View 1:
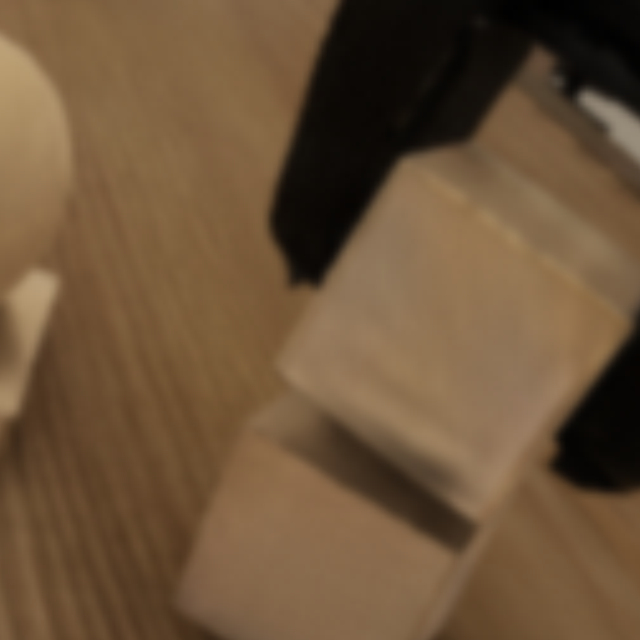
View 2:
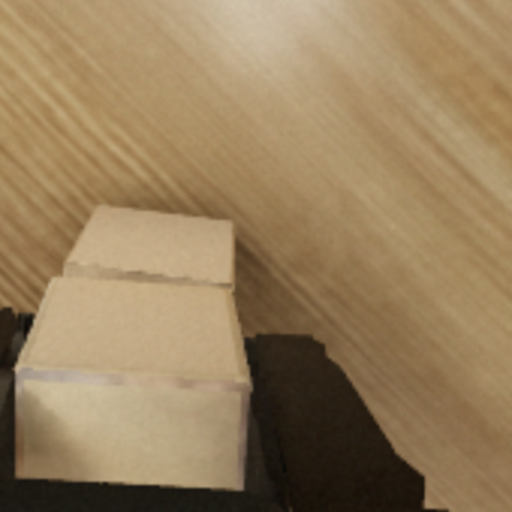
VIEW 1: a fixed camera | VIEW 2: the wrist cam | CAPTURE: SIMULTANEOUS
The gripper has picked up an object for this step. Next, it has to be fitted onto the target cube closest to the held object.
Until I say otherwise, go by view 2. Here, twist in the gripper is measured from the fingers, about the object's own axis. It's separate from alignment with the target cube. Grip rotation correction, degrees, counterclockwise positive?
+1.7°
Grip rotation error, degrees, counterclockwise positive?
-1.7°
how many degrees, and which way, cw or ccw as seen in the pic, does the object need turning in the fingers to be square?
1.7° ccw
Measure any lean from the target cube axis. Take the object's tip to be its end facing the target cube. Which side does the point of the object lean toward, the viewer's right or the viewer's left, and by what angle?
The viewer's left, 5.0°
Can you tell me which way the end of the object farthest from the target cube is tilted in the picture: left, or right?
Right
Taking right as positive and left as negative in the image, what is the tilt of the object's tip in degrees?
-5.0°
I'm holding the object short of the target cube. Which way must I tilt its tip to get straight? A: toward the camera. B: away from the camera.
A
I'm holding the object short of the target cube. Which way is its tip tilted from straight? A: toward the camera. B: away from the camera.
B
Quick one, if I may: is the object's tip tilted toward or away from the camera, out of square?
Away
